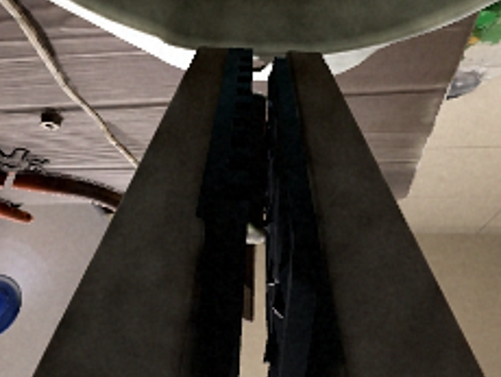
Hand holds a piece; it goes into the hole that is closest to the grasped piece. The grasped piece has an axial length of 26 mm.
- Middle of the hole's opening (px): (254, 65)
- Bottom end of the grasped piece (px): (256, 94)
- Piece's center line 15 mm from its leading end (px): (253, 172)
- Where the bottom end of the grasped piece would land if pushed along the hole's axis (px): (256, 73)
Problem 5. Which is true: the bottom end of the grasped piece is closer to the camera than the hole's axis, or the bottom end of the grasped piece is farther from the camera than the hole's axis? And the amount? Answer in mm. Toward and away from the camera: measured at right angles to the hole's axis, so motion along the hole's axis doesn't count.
3.0 mm farther
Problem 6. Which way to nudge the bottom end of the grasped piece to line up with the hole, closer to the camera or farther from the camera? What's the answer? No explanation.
Closer
